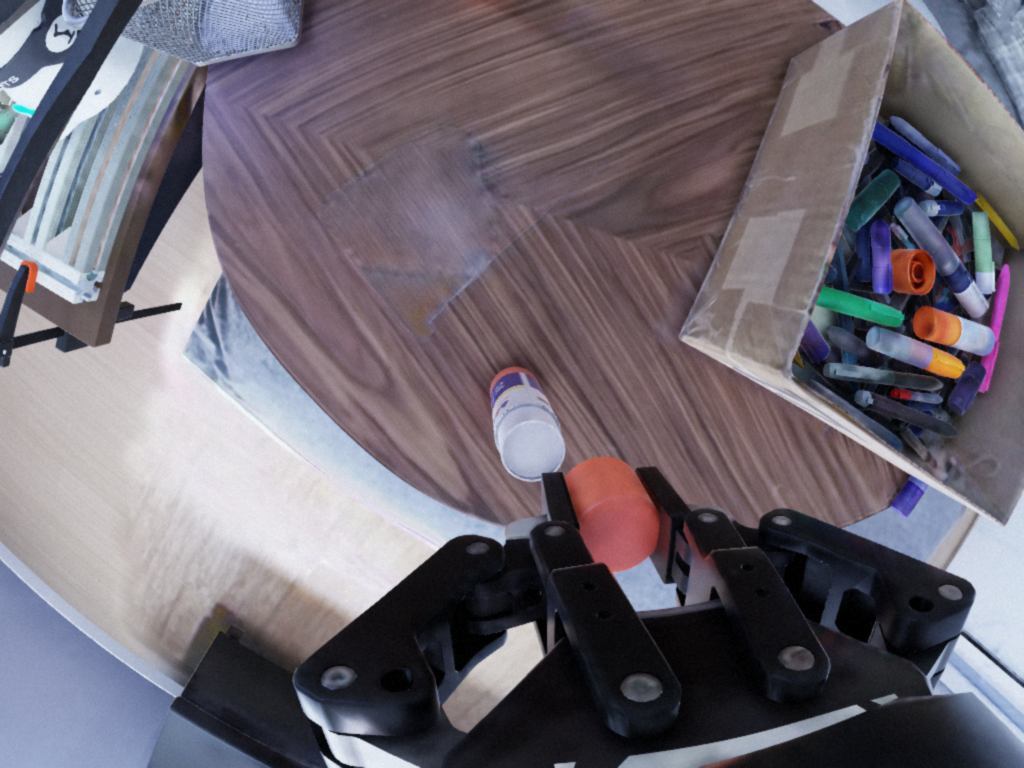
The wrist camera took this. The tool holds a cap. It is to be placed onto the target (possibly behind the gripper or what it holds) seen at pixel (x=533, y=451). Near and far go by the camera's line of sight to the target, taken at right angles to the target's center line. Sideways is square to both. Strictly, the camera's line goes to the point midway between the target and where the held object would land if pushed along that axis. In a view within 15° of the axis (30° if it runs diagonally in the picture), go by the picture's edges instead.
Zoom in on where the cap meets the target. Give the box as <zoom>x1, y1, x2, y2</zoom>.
<zoom>450, 330, 680, 560</zoom>
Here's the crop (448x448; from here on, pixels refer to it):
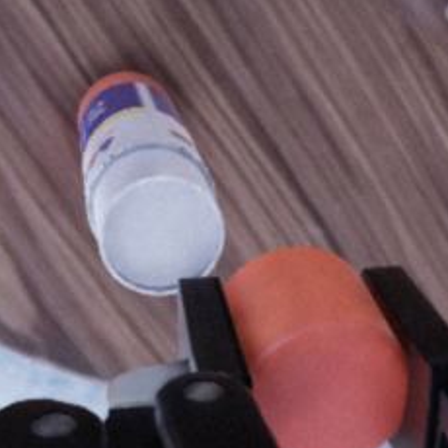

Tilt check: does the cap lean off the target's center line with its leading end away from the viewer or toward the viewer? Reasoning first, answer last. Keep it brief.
If it were straight, the cap would be seen about 28° from end-on
It's seen about 32° from end-on
Its back end leans 32 - 28 = 4° away from the viewer, so its leading end points toward the viewer
=> Toward

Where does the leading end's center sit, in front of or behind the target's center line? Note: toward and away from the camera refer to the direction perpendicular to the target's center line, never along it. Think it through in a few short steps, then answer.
Leading end at [291, 319], target at [161, 236]
Gap along the axis ≈ 28.2 mm
Pushed straight on, it lands at [258, 258]
Its miss has a component of 58.0 px away from the viewer
Scale that way ≈ 4.91 px/mm
Offset = 58.0 / 4.91 = 11.8 mm
=> Behind

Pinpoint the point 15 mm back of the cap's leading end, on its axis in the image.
[311, 366]

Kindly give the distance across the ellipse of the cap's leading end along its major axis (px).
163

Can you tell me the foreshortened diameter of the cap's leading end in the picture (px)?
136

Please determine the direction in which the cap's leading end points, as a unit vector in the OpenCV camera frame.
[-0.06, -0.29, 0.95]

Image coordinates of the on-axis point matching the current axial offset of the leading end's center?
[179, 296]
